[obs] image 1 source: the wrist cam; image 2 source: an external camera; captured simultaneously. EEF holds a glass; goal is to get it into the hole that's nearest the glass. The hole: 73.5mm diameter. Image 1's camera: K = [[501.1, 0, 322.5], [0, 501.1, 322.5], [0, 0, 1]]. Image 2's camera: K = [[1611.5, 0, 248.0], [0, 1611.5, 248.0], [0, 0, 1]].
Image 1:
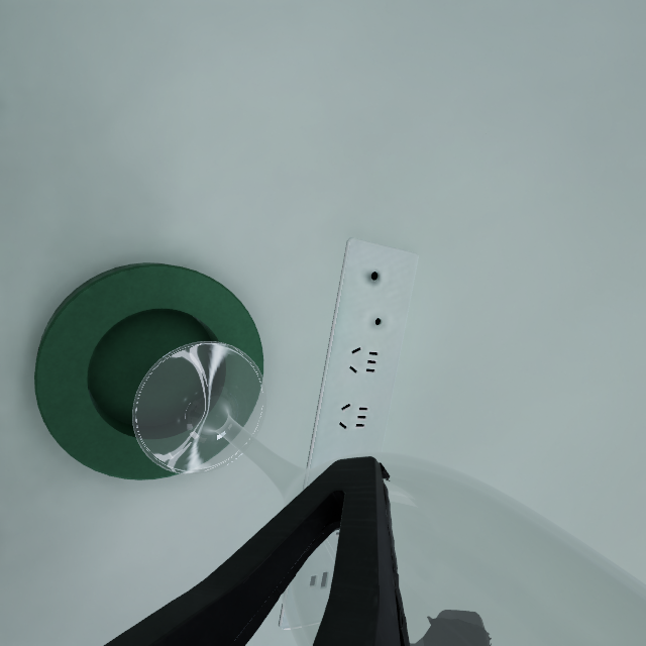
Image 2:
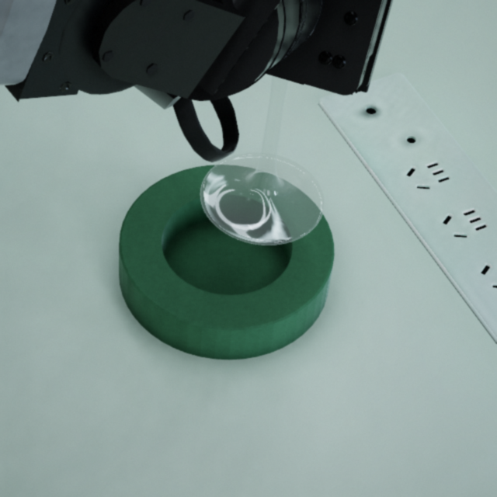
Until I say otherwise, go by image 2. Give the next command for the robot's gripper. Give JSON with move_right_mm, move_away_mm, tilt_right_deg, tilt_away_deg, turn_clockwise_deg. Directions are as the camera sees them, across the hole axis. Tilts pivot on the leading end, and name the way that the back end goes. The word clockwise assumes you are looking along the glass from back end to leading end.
{"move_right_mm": -16.7, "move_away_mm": -2.0, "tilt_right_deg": -2, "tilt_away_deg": -3, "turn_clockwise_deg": 0}
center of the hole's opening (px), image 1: (160, 374)
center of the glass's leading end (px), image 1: (203, 407)
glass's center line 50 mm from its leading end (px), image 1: (239, 439)
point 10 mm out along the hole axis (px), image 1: (164, 379)
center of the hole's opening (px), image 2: (227, 243)
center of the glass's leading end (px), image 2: (262, 200)
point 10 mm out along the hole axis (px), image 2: (228, 231)
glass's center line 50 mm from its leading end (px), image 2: (272, 133)
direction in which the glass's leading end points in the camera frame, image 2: [-0.10, 0.67, 0.73]
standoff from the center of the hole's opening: 37.0 mm
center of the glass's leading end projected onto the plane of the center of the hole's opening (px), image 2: (257, 243)
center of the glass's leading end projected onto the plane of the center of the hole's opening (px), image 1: (186, 389)
